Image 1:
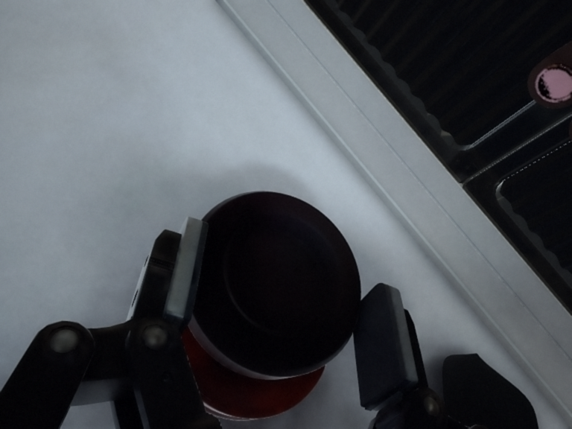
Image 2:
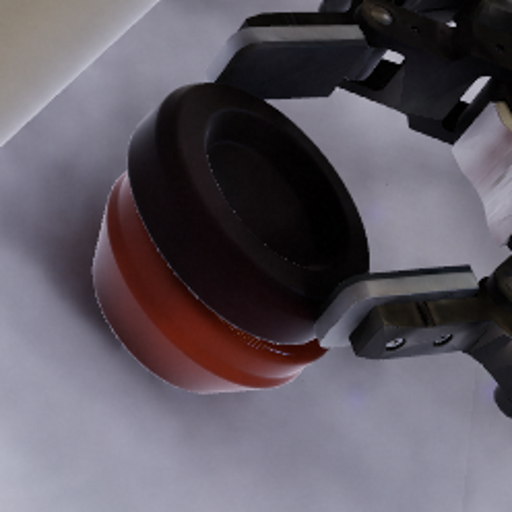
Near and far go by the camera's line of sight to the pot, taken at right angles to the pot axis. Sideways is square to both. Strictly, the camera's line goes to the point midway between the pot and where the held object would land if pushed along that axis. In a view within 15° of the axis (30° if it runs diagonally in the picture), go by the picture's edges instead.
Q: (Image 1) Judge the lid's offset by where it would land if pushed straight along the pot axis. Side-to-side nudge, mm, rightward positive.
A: -1 mm
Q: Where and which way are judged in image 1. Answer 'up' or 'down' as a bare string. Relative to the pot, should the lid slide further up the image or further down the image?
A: down
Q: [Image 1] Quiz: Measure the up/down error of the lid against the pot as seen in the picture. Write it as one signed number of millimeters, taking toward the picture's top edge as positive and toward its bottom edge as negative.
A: +12 mm
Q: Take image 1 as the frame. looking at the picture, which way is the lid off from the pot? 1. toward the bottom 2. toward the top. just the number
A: 2
